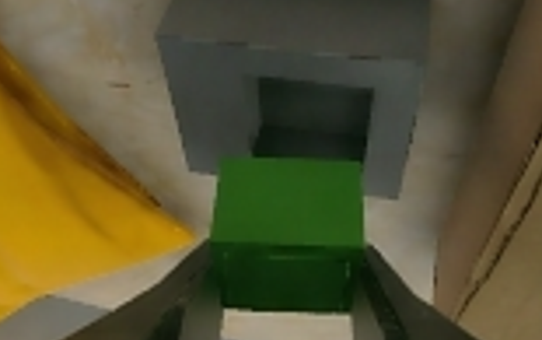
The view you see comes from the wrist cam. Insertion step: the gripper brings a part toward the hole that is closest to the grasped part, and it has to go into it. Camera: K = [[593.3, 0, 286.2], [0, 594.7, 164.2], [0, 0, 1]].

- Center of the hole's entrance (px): (306,126)
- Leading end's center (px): (289,199)
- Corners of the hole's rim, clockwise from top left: (241,74), (374,88), (363,172), (250,158)
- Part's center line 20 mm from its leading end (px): (286,272)
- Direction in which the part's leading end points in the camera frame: [0.04, -0.78, 0.62]
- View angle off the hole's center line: 48°
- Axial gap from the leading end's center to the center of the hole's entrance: 26.6 mm
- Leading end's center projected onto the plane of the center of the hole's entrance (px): (307,120)
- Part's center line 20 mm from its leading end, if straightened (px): (273,271)

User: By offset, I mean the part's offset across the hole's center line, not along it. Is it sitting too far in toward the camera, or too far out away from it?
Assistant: Too far in toward the camera

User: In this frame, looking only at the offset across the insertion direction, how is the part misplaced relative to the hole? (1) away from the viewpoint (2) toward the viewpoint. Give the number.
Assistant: 2

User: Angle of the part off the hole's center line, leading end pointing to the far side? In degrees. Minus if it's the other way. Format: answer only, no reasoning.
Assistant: 1

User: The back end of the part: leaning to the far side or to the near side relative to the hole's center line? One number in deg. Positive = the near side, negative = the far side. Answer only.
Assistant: 1

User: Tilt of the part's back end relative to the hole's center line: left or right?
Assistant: Right
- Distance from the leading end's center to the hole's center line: 2.6 mm
